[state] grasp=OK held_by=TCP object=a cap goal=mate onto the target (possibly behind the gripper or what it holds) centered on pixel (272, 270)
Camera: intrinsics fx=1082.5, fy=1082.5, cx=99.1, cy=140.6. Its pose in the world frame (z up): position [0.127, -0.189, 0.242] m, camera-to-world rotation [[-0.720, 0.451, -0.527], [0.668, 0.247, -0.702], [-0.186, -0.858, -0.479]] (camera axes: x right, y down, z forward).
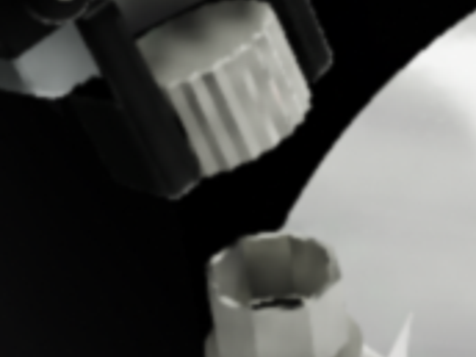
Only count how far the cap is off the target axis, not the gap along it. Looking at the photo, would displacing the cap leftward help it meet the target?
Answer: No
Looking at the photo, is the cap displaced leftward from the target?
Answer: Yes
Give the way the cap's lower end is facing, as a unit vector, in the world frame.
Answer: [-0.15, 0.21, -0.97]
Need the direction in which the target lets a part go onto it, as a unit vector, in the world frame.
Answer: [0.00, 0.00, -1.00]
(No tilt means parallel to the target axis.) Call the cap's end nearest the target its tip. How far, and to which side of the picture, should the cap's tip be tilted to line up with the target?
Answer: 15° to the left
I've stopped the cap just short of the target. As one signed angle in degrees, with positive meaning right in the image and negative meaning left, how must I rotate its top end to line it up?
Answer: 15°
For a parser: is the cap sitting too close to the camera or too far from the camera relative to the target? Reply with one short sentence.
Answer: It is too far from the camera.
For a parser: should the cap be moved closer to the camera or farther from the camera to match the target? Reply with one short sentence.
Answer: It should be moved closer to the camera.
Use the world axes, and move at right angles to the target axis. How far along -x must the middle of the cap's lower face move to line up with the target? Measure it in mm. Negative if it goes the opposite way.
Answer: -0.2
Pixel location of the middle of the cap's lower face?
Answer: [227, 127]
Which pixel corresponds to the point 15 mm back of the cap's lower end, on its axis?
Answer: [195, 59]
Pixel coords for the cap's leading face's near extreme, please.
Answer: [231, 169]
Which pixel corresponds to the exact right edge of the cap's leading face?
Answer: [310, 94]
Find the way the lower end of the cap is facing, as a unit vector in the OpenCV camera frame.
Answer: [0.43, 0.82, 0.39]
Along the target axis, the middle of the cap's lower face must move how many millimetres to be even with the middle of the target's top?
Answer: 30.8 mm
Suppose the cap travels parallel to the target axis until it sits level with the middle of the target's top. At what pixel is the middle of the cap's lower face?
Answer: [247, 259]
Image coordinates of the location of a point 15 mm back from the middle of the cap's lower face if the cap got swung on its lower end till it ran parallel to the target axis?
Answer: [216, 55]
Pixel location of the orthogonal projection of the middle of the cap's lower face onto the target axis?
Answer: [254, 136]
